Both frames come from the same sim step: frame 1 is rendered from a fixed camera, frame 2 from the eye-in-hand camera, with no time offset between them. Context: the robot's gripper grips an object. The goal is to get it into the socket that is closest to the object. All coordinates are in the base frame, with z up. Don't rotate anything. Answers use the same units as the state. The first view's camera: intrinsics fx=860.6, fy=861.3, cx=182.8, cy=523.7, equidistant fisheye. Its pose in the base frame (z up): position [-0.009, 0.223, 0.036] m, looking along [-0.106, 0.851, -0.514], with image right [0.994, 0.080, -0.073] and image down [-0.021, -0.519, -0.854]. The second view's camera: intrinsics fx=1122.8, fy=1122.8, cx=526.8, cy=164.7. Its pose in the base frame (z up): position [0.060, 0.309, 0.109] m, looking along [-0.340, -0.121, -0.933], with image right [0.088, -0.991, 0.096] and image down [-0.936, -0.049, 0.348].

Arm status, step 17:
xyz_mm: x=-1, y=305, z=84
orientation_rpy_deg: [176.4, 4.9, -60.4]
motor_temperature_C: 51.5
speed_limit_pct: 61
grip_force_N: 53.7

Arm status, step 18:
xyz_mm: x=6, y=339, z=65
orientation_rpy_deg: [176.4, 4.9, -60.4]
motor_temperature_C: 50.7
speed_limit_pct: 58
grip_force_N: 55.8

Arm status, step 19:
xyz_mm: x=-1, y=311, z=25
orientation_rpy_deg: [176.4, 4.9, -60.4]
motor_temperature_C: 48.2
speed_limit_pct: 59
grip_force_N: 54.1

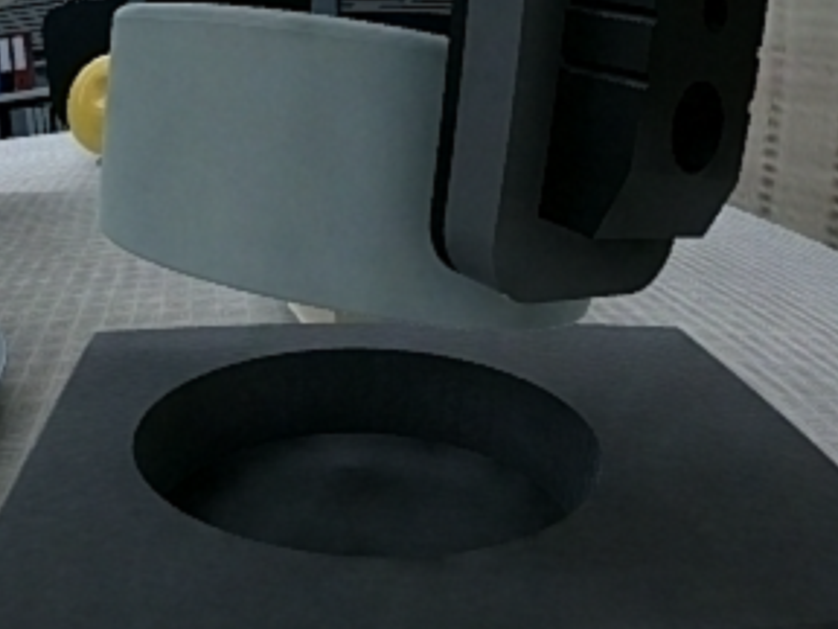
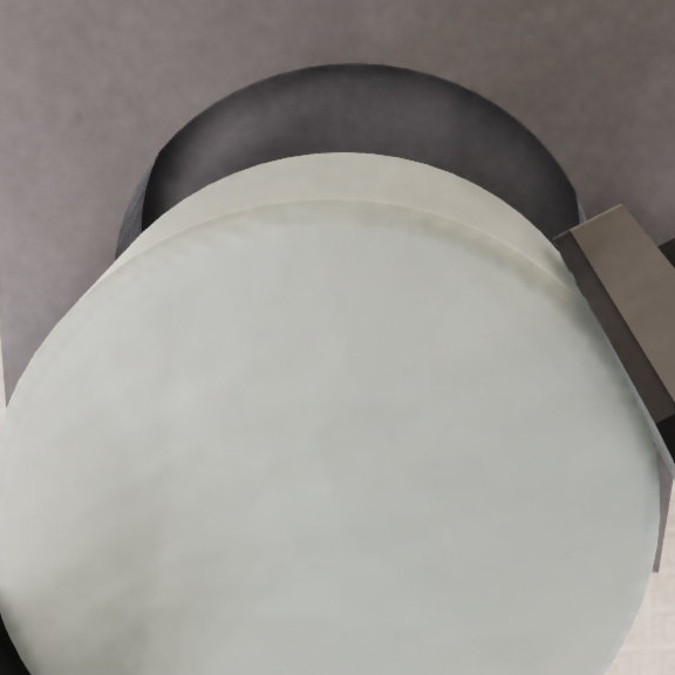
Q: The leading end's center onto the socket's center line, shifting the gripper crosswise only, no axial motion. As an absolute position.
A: x=2, y=311, z=25
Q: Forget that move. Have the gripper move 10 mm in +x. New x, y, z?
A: x=9, y=311, z=25
